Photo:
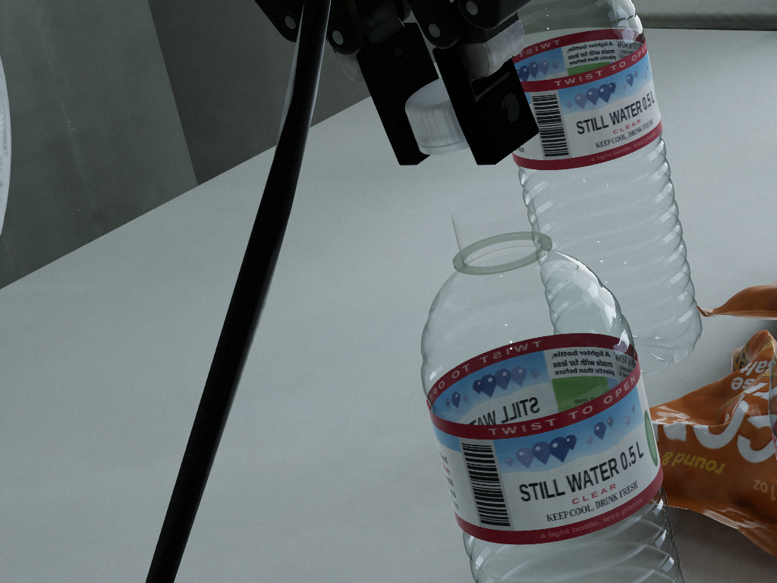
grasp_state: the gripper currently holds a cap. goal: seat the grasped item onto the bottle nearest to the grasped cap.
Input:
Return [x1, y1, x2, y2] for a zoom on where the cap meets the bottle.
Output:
[390, 80, 620, 310]
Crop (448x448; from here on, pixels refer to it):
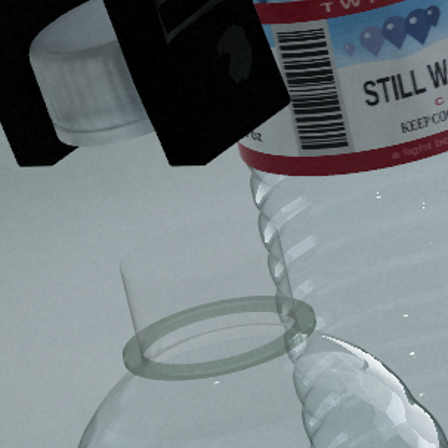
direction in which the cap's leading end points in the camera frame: [0.35, 0.87, 0.36]
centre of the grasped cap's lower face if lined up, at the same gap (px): (168, 119)

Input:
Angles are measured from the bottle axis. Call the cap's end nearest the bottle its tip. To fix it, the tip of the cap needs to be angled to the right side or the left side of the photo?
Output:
It needs to be angled to the left side.
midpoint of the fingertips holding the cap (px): (152, 140)
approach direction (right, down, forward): [0.23, 0.91, 0.34]
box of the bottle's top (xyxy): [122, 293, 314, 371]
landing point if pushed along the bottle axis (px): (193, 312)

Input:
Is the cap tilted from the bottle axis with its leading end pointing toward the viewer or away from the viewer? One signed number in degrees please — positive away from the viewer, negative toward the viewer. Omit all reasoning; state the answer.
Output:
1.7

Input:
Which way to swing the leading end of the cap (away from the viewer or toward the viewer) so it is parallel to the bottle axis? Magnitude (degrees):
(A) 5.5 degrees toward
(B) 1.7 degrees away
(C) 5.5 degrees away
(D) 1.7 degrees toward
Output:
D
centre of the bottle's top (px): (217, 332)

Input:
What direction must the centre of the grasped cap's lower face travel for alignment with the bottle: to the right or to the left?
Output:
right

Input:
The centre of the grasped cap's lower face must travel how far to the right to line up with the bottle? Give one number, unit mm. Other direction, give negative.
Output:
3
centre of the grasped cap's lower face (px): (144, 102)

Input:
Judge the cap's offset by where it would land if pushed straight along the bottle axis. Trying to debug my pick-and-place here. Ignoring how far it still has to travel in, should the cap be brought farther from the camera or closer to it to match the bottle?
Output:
Closer

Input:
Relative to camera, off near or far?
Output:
Far
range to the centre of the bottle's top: 78.0 cm
